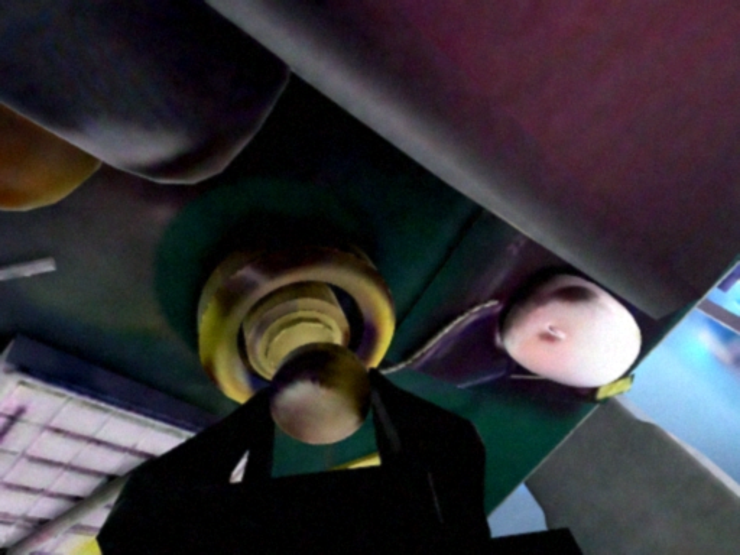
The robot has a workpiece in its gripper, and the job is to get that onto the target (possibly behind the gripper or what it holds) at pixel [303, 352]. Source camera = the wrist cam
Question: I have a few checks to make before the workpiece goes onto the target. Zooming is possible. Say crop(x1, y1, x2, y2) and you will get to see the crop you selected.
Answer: crop(180, 230, 420, 470)
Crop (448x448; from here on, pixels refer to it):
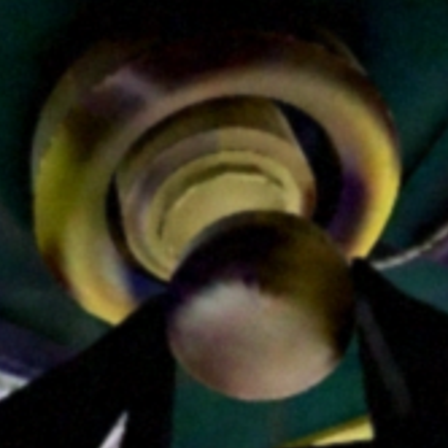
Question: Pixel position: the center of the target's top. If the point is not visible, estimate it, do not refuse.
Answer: (229, 229)
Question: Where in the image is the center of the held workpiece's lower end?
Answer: (262, 295)
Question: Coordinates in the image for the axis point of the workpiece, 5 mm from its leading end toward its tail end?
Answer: (261, 306)
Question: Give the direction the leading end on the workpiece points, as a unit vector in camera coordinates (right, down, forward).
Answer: [-0.08, -0.24, 0.97]
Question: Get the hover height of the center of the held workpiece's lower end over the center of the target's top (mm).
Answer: 32.9
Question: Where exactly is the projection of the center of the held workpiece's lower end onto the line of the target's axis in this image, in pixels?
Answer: (258, 320)
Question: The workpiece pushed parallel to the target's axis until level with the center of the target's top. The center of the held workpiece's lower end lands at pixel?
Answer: (231, 206)
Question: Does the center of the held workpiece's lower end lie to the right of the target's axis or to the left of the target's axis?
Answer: Right
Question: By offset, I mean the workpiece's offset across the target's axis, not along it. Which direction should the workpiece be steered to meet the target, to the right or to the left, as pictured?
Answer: It should be steered to the left.
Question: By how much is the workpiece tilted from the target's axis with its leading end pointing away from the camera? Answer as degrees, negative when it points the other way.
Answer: 18
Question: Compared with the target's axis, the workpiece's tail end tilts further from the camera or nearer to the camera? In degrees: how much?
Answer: 18° nearer
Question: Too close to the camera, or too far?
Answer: Too close.
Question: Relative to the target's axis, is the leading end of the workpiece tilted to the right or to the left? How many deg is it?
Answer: 10° right
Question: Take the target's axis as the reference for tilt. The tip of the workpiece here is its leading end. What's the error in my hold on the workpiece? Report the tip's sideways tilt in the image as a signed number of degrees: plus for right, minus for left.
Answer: 10°
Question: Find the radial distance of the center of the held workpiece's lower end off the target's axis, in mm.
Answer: 7.0
